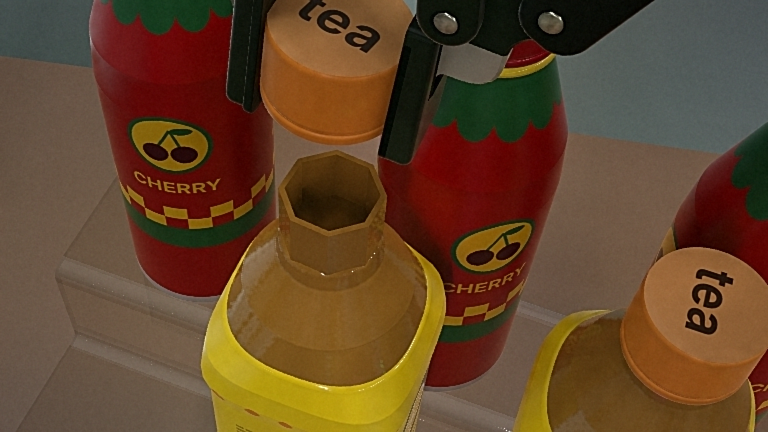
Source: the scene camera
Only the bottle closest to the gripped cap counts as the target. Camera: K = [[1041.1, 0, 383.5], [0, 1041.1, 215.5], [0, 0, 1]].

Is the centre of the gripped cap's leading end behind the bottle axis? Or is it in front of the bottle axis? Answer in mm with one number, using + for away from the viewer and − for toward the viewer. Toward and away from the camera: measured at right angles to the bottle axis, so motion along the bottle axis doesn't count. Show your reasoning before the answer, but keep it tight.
Leading end at [332, 93], bottle at [332, 191]
Gap along the axis ≈ 30.5 mm
Pushed straight on, it lands at [329, 179]
Its miss has a component of 12.0 px away from the viewer
Scale that way ≈ 3.33 px/mm
Offset = 12.0 / 3.33 = 3.6 mm
=> +3.6
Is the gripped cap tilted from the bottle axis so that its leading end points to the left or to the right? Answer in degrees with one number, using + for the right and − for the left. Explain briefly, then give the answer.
Leading end at [332, 93]
20 mm back along its center line: [341, 24]
If it were straight, that would be at [334, 25]
The difference has a component of 7.3 px to the right
At about 4.99 px/mm, that's 7.3 / 4.99 = 1.5 mm
Its upper end leans asin(1.5 / 20) = 4° that way, so its leading end points to the left
=> -4
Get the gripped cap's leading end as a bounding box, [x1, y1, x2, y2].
[259, 42, 402, 148]
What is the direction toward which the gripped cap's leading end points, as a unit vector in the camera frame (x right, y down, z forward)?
[-0.14, 0.59, 0.79]
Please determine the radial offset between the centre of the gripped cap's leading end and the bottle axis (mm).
3.7 mm
